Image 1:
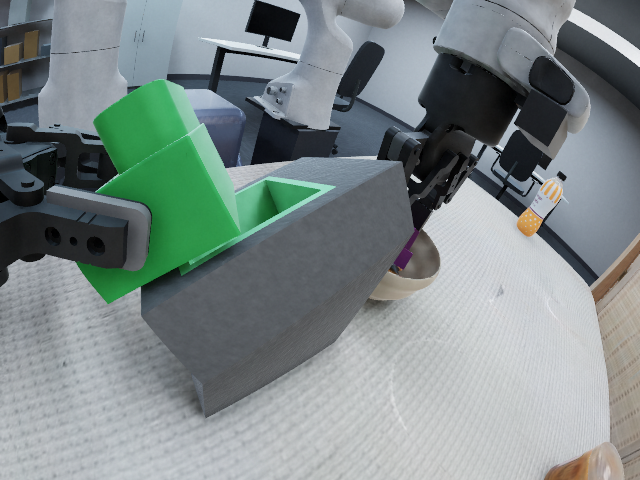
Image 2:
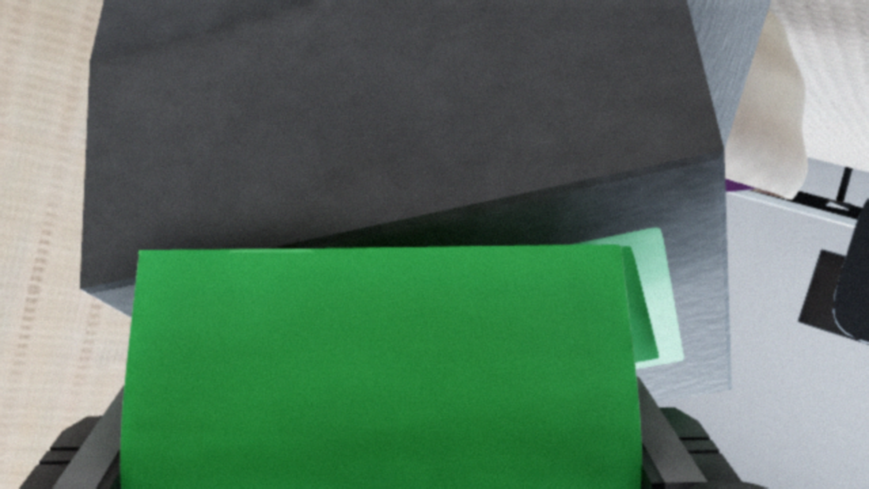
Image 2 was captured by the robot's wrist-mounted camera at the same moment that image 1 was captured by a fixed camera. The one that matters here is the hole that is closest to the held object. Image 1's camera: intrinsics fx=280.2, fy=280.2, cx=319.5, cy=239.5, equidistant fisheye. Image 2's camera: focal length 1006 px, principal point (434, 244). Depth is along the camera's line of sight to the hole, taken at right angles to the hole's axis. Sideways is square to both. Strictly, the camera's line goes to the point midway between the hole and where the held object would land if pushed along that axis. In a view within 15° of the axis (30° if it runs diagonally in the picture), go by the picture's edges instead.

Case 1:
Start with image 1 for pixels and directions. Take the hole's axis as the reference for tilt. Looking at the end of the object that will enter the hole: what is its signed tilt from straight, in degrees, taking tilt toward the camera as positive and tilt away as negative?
-4°
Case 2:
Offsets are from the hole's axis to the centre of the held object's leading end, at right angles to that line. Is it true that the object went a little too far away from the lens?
No
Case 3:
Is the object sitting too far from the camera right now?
No
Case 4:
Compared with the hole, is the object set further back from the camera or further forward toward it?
Further forward
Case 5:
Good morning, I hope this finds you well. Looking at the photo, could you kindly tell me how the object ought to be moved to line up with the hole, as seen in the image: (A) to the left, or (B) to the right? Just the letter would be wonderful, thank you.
B
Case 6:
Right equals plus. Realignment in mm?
31 mm
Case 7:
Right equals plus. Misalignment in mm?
-31 mm
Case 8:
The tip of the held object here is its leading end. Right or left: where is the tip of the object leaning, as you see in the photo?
right
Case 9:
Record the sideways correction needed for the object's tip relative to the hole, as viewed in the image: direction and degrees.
Left, 4°
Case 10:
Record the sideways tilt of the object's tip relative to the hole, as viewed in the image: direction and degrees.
Right, 4°
